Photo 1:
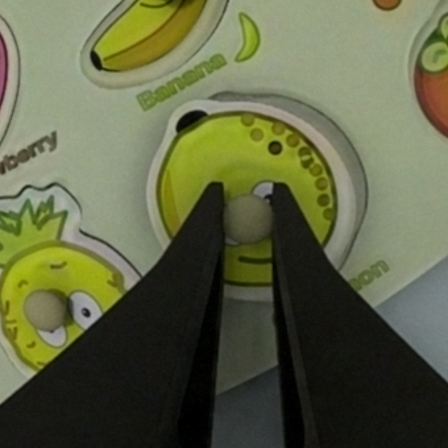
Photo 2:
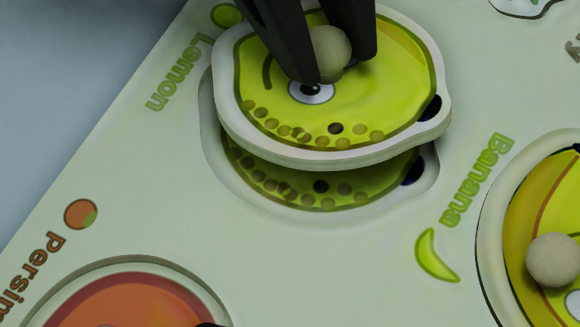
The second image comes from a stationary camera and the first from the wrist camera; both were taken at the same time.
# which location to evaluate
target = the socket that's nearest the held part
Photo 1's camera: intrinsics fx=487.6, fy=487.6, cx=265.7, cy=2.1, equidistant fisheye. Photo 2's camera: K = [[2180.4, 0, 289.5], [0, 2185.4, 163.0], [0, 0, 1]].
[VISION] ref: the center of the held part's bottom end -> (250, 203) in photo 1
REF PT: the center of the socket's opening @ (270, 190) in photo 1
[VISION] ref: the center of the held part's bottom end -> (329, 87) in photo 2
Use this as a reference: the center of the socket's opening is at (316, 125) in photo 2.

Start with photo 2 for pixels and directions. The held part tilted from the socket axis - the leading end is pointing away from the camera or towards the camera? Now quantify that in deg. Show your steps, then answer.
Leading end at (329, 87)
10 mm back along its center line: (325, 55)
If it were straight, that would be at (330, 62)
The difference has a component of 7.1 px away from the camera
At about 3.84 px/mm, that's 7.1 / 3.84 = 1.8 mm
Its rear end leans asin(1.8 / 10) = 10° that way, so its leading end points towards the camera
=> towards, 10°

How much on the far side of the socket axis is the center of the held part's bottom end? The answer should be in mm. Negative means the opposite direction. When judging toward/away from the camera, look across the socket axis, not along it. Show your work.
Leading end at (329, 87), socket at (316, 125)
Gap along the axis ≈ 7.8 mm
Pushed straight in, it lands at (329, 105)
Its miss has a component of 19.7 px away from the camera
Scale that way ≈ 3.79 px/mm
Offset = 19.7 / 3.79 = 5.2 mm
=> 5.2

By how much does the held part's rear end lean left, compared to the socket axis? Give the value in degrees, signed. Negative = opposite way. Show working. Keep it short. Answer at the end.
Leading end at (329, 87)
10 mm back along its center line: (325, 55)
If it were straight, that would be at (330, 62)
The difference has a component of 4.8 px left
At about 4.57 px/mm, that's 4.8 / 4.57 = 1.1 mm
Its rear end leans asin(1.1 / 10) = 6° that way, so its leading end points right
=> 6
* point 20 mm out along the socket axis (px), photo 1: (271, 192)
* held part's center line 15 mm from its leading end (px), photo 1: (248, 221)
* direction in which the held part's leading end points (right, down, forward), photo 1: [-0.01, 0.14, 0.99]
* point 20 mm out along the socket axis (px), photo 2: (316, 77)
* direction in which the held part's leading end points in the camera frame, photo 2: [0.12, 0.66, 0.75]
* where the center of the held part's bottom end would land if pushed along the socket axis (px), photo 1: (250, 202)
